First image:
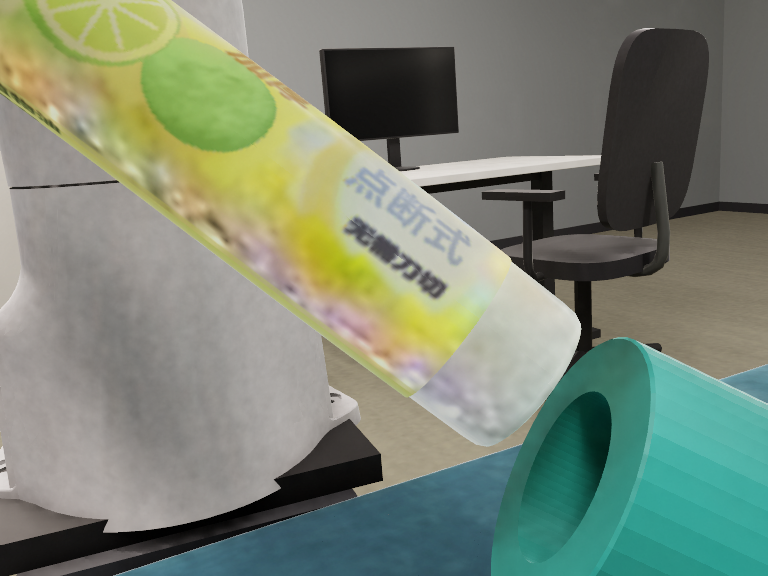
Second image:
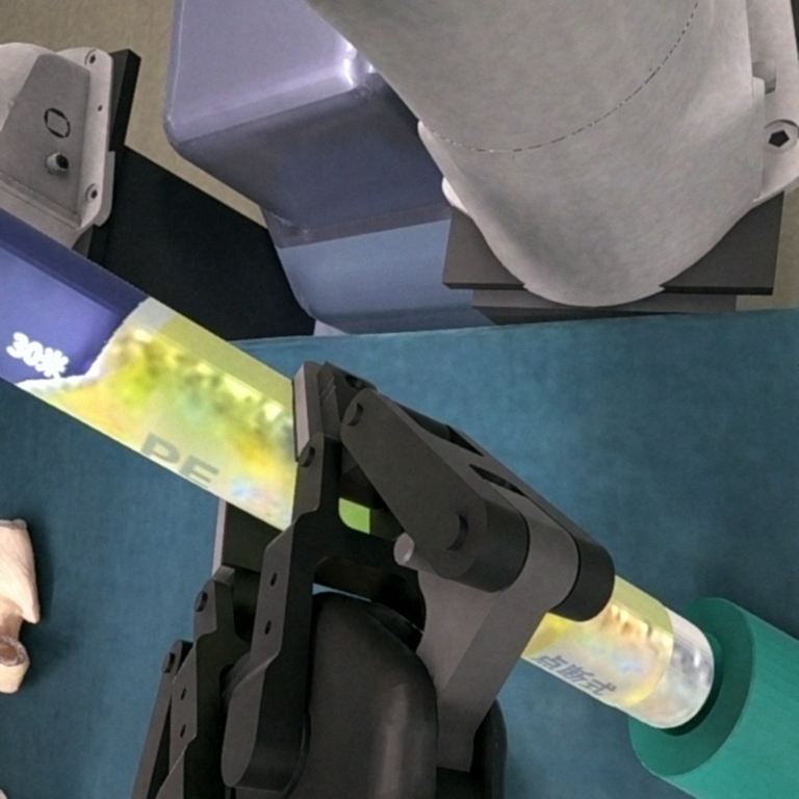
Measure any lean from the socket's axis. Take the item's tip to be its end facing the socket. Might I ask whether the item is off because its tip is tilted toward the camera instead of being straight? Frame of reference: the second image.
No
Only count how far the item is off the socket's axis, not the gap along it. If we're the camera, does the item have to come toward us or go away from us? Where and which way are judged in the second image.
away from us
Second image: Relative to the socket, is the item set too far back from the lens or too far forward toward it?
Too far forward toward the lens, 15 mm.
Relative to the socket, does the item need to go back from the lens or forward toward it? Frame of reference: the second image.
Back from the lens, 15 mm.
